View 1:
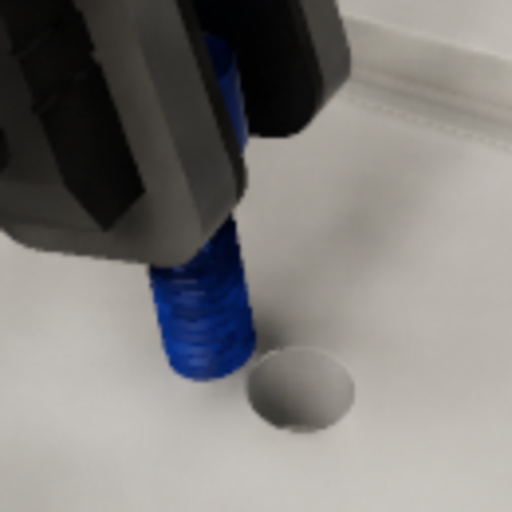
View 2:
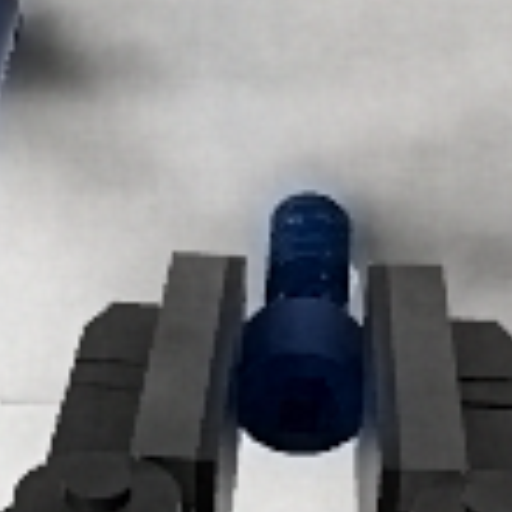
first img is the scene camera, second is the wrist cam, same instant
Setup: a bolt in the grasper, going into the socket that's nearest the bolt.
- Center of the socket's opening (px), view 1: (300,387)
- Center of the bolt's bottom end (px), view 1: (210,346)
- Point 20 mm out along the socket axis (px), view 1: (295,196)
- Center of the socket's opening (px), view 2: (313,278)
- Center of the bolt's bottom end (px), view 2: (311,223)
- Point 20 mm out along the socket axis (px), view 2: (304,422)
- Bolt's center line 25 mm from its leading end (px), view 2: (300,382)
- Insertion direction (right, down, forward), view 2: [0.05, -0.67, 0.74]
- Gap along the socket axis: 0.1 cm
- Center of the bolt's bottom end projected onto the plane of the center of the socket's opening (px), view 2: (311,218)
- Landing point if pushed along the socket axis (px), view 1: (211,353)

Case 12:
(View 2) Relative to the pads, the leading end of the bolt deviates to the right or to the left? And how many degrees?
Right, 1 degree

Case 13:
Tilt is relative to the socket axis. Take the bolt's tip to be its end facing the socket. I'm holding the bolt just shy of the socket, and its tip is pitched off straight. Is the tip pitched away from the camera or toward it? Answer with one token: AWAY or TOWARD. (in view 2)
AWAY

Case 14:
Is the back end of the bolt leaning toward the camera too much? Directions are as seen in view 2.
Yes

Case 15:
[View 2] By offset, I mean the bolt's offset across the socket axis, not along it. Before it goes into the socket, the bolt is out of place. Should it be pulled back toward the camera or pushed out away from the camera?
Pushed out

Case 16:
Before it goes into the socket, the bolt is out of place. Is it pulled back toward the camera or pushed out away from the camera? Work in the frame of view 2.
Pulled back
